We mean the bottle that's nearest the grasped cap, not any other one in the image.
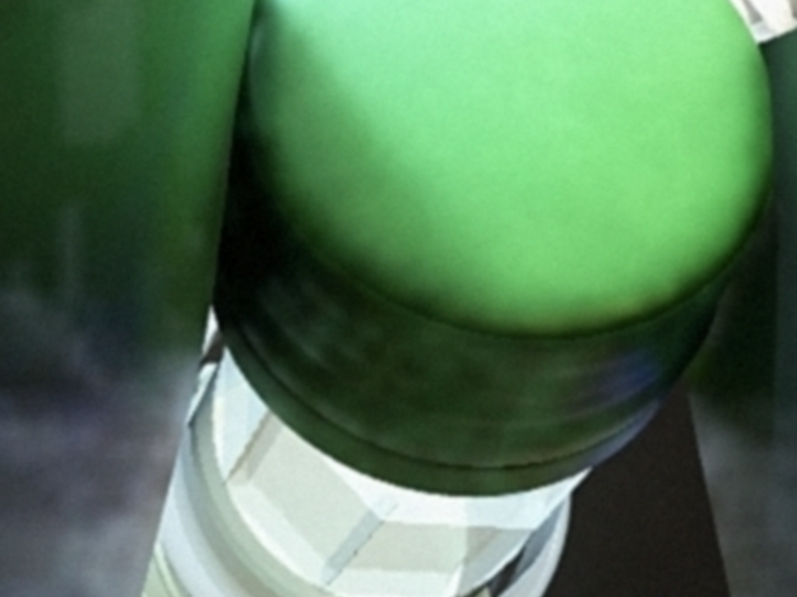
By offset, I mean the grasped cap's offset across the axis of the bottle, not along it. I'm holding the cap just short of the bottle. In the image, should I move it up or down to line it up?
down
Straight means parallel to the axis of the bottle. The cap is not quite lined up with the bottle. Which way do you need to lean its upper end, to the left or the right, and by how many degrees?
To the right, 7°
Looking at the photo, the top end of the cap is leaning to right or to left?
left
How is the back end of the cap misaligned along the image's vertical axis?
Tilted up
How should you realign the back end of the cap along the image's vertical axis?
Tilt it down
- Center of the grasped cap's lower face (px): [452, 254]
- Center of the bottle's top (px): [450, 339]
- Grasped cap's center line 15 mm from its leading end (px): [507, 99]
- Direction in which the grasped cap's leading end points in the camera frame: [-0.14, 0.61, 0.78]
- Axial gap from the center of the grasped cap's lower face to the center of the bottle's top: 4 mm
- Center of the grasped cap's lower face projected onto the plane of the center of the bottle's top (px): [429, 287]
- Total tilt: 8°
